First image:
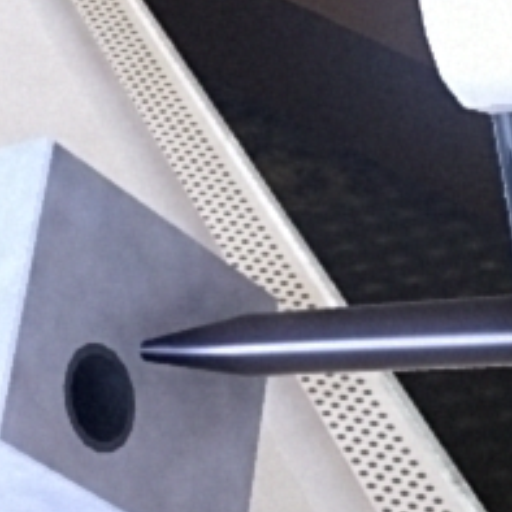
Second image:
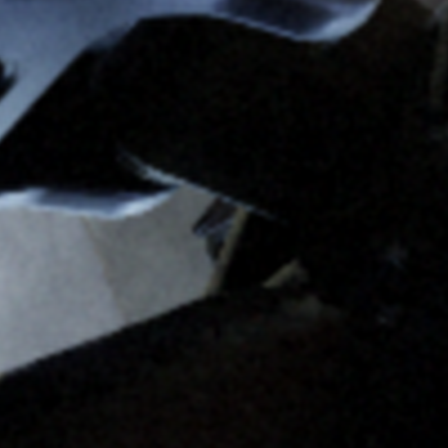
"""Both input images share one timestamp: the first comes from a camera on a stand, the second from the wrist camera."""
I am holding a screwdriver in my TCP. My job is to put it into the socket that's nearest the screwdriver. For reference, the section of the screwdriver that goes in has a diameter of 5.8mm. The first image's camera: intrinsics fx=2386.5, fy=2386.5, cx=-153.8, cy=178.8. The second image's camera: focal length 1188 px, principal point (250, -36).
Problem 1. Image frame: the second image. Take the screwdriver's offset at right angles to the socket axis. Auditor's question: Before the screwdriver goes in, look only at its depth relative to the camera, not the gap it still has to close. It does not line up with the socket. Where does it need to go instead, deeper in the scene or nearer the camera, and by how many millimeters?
Deeper in the scene, 4.7 mm
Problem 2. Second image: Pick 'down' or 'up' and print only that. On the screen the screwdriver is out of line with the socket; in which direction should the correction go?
down
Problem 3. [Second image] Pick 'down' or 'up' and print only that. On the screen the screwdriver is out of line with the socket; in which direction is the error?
up
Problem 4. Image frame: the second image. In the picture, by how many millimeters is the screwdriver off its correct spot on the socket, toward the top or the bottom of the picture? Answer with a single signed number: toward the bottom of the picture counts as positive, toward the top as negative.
-5.4 mm
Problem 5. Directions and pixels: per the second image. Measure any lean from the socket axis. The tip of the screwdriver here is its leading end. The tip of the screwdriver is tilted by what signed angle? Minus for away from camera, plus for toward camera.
+5°
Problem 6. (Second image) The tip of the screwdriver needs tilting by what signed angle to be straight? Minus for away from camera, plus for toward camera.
-5°
